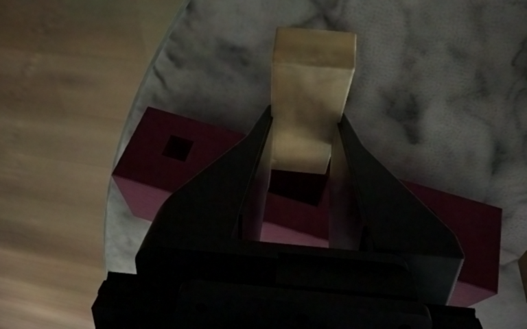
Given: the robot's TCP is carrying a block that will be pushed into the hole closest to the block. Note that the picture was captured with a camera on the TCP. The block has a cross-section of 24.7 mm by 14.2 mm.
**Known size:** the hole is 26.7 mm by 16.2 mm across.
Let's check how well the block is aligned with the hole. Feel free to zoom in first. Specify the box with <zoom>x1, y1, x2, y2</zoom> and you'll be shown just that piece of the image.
<zoom>170, 0, 420, 250</zoom>
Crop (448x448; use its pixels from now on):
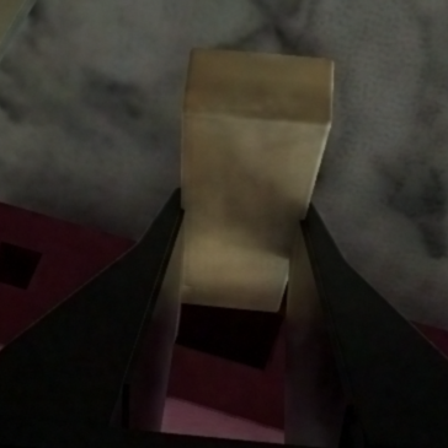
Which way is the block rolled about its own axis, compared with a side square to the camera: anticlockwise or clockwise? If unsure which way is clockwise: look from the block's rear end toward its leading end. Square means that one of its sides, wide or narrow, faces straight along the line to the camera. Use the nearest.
Anticlockwise
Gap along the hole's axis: 5.1 mm
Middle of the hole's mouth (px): x=225, y=327
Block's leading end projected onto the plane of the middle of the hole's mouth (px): x=228, y=293
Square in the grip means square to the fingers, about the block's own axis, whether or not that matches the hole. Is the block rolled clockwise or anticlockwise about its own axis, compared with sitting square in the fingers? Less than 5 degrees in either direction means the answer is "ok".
ok
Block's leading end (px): x=230, y=283
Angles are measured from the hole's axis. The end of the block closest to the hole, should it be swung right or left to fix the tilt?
It should be swung left.
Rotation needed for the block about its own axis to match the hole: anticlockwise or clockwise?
Clockwise
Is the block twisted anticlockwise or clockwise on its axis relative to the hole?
Anticlockwise
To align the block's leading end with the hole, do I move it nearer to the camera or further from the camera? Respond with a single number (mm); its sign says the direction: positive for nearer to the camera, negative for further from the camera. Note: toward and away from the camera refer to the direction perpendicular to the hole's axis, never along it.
9.9
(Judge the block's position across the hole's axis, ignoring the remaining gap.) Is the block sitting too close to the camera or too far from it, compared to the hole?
Too far
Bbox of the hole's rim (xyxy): [165, 286, 284, 371]
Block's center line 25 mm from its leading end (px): x=237, y=233
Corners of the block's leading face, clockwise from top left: x=184, y=254, x=281, y=263, x=278, y=314, x=178, y=304
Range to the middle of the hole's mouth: 20.4 cm
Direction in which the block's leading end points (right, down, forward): [0.01, 0.43, 0.90]
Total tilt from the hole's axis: 4 degrees
